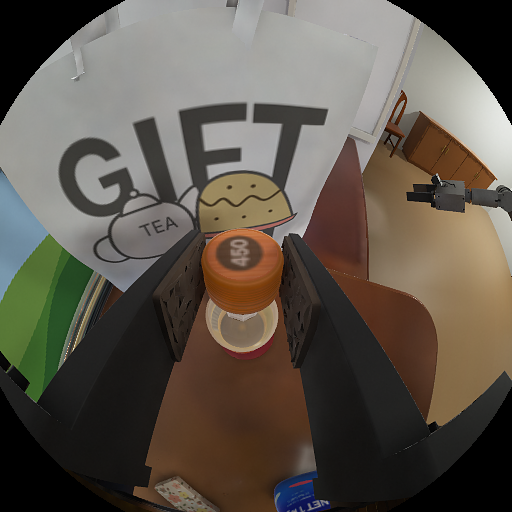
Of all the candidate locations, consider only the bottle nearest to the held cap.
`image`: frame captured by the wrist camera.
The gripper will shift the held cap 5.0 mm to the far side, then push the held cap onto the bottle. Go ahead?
No. Tilt the held cap's top 16° to the near side, pivoting on its leading end. Then make that move, and guide it straight on.
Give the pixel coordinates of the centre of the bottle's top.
(241, 296)
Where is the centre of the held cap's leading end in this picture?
(242, 282)
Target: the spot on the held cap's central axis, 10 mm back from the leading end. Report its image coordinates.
(242, 267)
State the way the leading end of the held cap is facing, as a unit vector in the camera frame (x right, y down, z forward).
[-0.05, 0.69, 0.72]
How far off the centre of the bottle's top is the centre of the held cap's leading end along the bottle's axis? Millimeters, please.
38.9 mm
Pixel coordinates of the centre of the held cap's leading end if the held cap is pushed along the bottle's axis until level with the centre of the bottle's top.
(242, 304)
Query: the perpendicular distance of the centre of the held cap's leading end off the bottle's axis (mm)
5.1
